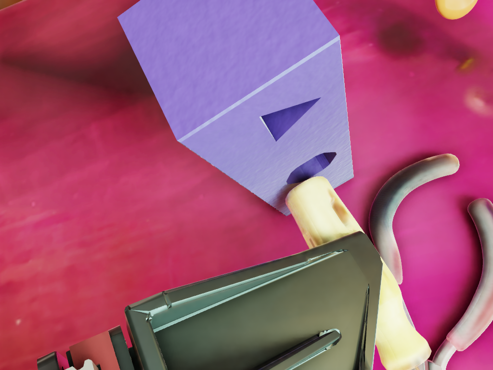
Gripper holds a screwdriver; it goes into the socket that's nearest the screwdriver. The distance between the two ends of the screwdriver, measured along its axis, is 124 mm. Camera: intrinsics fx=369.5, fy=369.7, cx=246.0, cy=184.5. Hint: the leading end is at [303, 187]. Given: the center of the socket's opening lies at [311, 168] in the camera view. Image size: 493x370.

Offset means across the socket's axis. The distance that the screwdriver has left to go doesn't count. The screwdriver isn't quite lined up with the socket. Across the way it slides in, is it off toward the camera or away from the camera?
away
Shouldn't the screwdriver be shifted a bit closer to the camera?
Yes
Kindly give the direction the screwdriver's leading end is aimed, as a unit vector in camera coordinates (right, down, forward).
[-0.46, -0.83, 0.32]
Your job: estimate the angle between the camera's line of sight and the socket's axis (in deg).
73
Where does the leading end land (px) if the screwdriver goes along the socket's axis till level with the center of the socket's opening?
[299, 179]
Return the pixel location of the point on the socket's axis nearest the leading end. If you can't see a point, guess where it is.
[315, 176]
